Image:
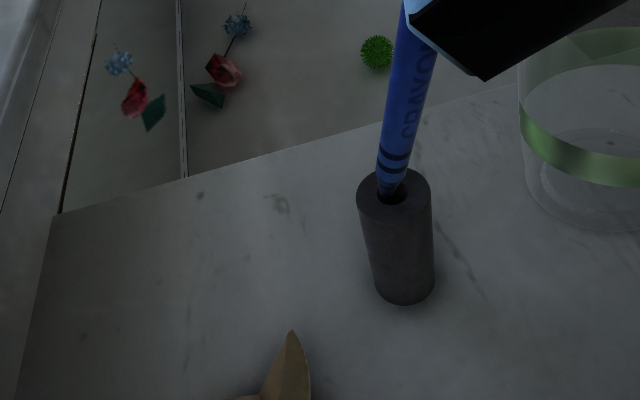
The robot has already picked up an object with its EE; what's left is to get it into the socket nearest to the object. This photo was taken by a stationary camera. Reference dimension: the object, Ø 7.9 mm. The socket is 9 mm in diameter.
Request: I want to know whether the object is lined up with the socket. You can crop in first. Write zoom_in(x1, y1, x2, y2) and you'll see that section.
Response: zoom_in(300, 80, 450, 230)
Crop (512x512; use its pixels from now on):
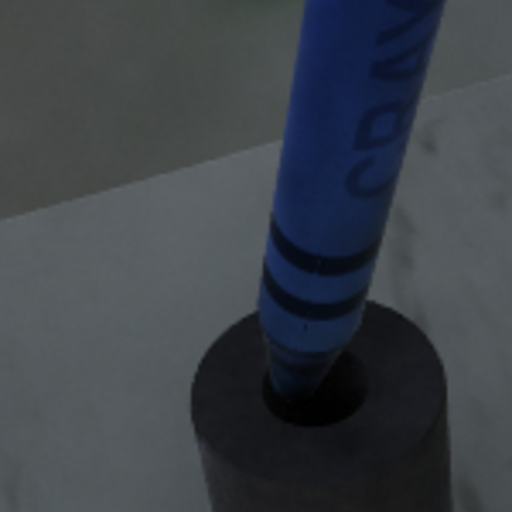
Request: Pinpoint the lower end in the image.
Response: [293, 385]
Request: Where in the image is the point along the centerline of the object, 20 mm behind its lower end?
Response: [321, 252]
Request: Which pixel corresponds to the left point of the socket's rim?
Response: [261, 393]
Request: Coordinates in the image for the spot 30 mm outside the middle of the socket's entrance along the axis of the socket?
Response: [277, 110]
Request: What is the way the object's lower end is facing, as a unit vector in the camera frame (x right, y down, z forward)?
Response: [0.01, 0.46, 0.89]
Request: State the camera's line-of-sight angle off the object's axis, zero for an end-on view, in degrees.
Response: 29°
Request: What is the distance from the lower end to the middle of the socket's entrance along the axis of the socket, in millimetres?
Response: 3.4 mm
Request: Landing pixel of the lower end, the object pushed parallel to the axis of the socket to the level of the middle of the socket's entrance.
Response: [297, 412]
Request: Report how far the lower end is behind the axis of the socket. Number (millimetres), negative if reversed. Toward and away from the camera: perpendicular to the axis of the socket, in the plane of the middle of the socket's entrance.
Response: -2.6
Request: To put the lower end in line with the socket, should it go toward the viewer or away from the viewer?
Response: Away
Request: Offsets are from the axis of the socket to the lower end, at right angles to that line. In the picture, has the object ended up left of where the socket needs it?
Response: Yes
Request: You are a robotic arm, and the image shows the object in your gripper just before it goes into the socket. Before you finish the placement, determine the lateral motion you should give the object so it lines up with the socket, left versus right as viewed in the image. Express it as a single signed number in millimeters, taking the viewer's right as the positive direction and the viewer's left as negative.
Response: +1.8 mm
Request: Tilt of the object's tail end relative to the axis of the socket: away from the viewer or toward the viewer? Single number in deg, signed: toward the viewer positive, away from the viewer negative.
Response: +14
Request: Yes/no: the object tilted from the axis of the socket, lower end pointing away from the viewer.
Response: Yes
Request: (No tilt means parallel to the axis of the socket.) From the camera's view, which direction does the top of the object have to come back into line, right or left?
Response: Left
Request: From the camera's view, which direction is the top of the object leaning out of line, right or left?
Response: Right
